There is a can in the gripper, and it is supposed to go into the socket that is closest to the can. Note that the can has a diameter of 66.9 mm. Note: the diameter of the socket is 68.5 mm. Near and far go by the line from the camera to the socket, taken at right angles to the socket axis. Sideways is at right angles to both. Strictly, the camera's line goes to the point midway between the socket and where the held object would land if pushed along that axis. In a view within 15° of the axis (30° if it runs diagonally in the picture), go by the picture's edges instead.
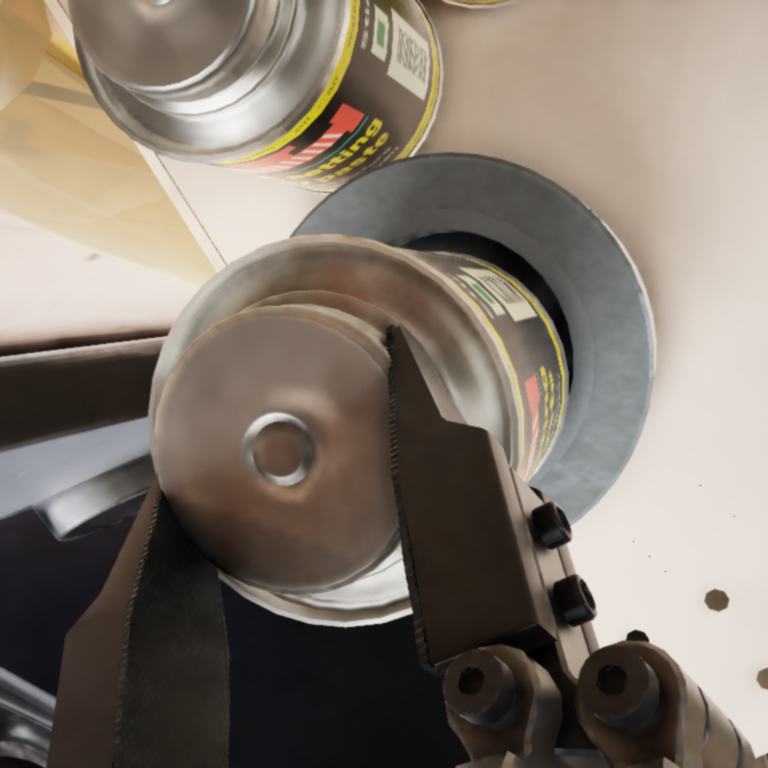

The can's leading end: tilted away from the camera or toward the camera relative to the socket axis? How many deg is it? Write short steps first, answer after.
Leading end at (435, 384)
50 mm back along its center line: (376, 410)
If it were straight, that would be at (373, 412)
The difference has a component of 3.7 px toward the camera
At about 4.67 px/mm, that's 3.7 / 4.67 = 0.8 mm
Its rear end leans asin(0.8 / 50) = 1° that way, so its leading end points away from the camera
Answer: Away, 1°

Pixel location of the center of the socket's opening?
(439, 362)

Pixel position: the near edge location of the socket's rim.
(563, 312)

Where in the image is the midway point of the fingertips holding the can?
(290, 396)

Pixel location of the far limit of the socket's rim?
(326, 408)

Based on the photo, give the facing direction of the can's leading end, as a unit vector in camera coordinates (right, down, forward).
[0.29, -0.11, 0.95]

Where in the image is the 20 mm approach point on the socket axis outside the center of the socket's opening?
(418, 370)

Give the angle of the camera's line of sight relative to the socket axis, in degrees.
15°

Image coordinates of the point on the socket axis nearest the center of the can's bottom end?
(433, 364)

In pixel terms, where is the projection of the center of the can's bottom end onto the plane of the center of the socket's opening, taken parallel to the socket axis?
(441, 381)

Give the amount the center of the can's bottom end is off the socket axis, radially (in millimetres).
5.0 mm
